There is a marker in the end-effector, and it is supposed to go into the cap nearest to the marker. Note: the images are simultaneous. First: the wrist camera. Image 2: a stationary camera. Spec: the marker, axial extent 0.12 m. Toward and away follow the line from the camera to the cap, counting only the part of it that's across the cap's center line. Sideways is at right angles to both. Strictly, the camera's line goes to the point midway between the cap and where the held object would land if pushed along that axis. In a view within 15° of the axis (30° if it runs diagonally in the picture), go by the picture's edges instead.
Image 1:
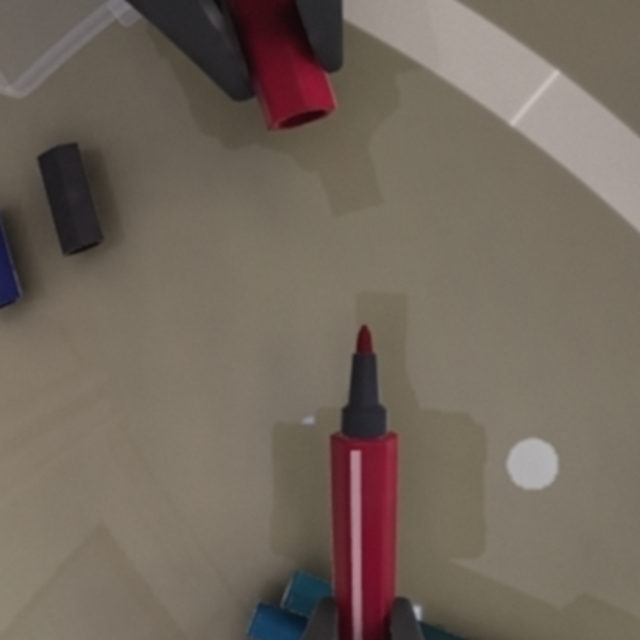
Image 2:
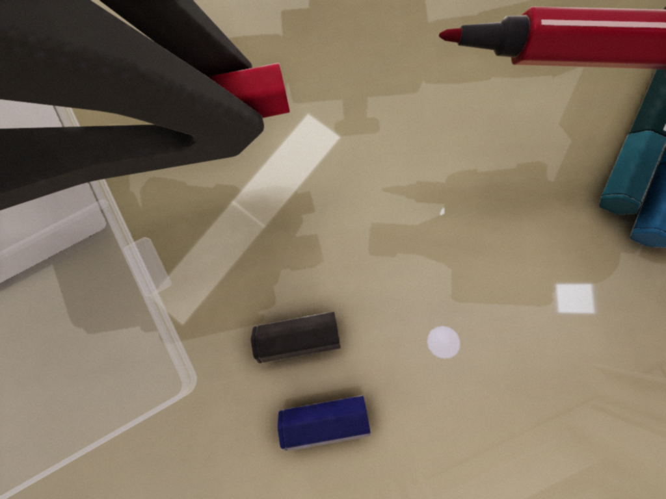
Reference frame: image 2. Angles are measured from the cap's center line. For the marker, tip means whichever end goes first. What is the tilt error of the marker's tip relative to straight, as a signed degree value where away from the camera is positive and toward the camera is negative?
+12.3°
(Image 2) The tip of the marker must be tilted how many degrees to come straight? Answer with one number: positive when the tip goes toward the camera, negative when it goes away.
+12.3°
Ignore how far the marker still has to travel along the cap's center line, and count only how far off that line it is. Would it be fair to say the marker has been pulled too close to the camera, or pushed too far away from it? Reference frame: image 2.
pulled
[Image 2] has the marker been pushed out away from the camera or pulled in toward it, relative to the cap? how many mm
pulled in toward the camera, 5.4 mm
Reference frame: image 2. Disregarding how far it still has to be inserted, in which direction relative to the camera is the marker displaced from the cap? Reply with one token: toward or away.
toward
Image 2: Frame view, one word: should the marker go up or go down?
down
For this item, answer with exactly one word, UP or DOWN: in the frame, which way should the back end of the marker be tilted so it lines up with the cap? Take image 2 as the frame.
UP
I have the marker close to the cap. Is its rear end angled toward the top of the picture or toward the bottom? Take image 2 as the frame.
Bottom
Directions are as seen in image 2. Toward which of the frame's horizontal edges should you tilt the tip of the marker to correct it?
Toward the bottom edge
